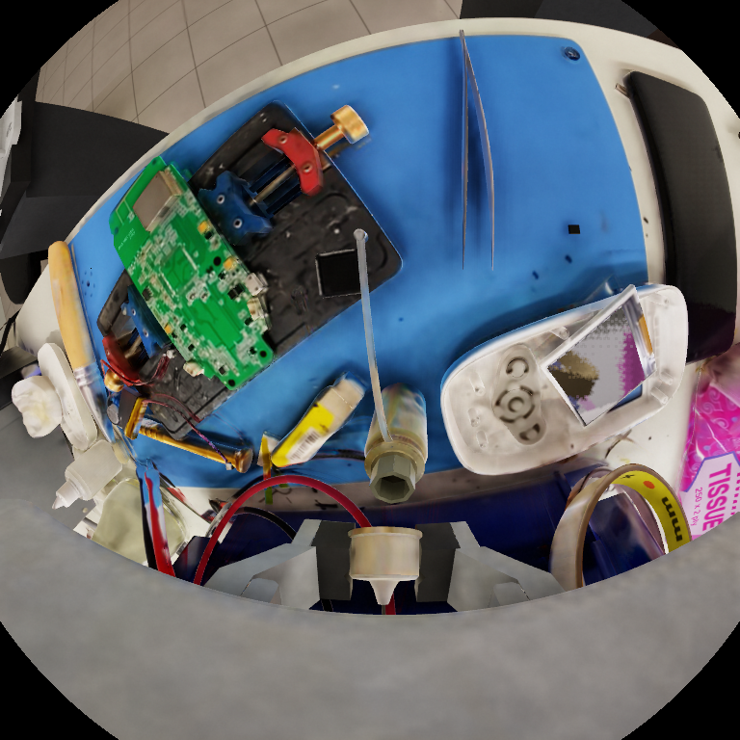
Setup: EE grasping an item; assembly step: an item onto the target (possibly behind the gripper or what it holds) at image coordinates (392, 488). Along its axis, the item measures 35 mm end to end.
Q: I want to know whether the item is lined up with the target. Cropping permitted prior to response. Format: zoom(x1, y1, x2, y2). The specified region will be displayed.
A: zoom(290, 450, 500, 660)
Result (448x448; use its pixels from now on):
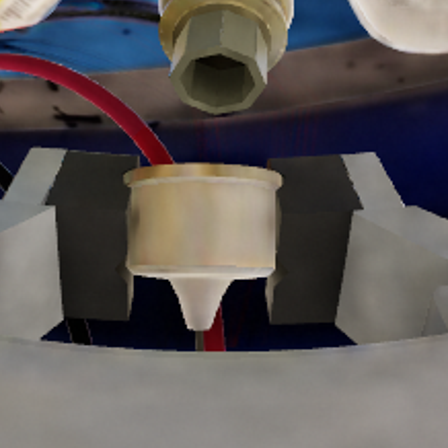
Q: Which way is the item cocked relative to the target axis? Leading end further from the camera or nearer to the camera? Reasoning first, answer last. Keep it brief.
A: If it were straight, the item would be seen about 52° from end-on
It's seen about 79° from end-on
Its rear end leans 79 - 52 = 27° further from the camera, so its leading end points nearer to the camera
Final answer: Nearer
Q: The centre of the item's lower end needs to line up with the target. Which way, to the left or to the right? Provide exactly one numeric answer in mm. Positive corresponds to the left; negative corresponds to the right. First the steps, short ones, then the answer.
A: Leading end at [202, 180], target at [217, 81]
Gap along the axis ≈ 16.6 mm
Pushed straight on, it lands at [214, 90]
Its miss has a component of 1.9 px to the left
Scale that way ≈ 7.02 px/mm
Offset = 1.9 / 7.02 = 0.3 mm
Final answer: -0.3
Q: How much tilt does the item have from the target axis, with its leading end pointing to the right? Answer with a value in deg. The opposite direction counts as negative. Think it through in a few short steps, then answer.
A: Leading end at [202, 180]
20 mm back along its center line: [198, 335]
If it were straight, that would be at [182, 318]
The difference has a component of 18.9 px to the right
At about 9.09 px/mm, that's 18.9 / 9.09 = 2.1 mm
Its rear end leans asin(2.1 / 20) = 6° that way, so its leading end points to the left
Final answer: -6
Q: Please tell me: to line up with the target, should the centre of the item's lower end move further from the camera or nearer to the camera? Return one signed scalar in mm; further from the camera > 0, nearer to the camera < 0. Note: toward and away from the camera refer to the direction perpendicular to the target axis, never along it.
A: -1.9
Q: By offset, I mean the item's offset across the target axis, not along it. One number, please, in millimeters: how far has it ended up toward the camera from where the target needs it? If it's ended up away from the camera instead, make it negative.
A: -1.9 mm
